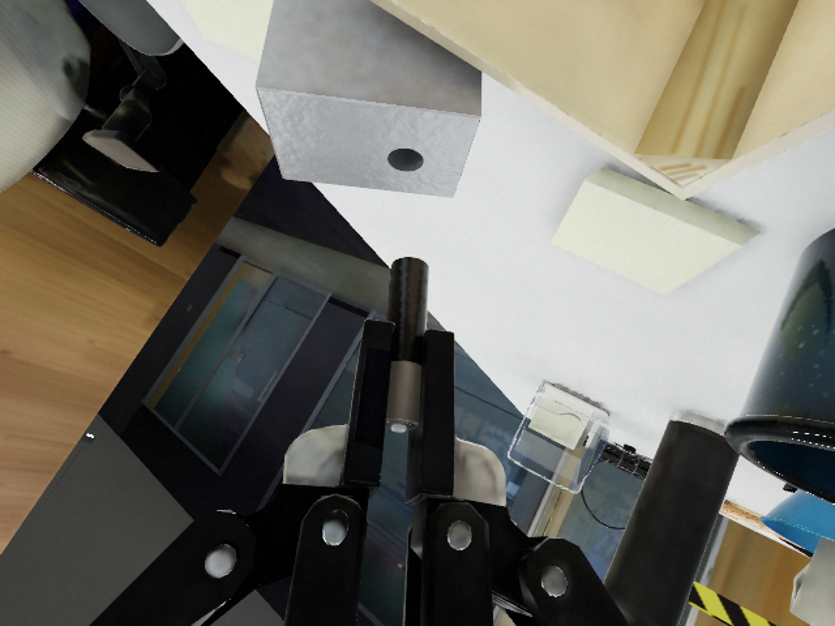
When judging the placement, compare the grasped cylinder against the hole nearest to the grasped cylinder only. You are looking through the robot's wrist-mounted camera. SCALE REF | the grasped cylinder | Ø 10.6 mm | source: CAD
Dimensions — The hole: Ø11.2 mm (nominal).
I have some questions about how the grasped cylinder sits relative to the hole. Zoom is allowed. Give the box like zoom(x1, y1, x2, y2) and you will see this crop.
zoom(260, 60, 610, 410)
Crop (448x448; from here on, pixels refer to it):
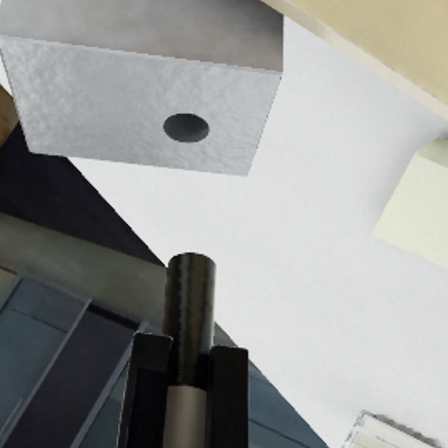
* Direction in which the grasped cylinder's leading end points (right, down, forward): [0.05, -0.89, 0.45]
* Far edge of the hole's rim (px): (185, 142)

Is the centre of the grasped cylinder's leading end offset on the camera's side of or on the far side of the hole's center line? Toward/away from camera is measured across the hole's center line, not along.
Camera's side

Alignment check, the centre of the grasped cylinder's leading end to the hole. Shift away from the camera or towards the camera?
Away
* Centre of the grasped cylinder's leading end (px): (192, 265)

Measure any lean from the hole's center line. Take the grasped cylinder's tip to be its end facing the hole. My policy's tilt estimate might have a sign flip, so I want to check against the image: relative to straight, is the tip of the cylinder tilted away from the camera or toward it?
The tip is tilted away from the camera.

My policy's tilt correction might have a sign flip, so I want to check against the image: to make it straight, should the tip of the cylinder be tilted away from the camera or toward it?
The tip should be tilted toward the camera.
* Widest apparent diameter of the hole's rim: 46 px
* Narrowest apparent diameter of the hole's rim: 30 px
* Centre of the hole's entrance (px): (186, 128)
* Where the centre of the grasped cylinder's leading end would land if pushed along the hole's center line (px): (202, 120)
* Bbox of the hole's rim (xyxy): [163, 113, 209, 142]
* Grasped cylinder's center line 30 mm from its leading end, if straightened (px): (182, 403)
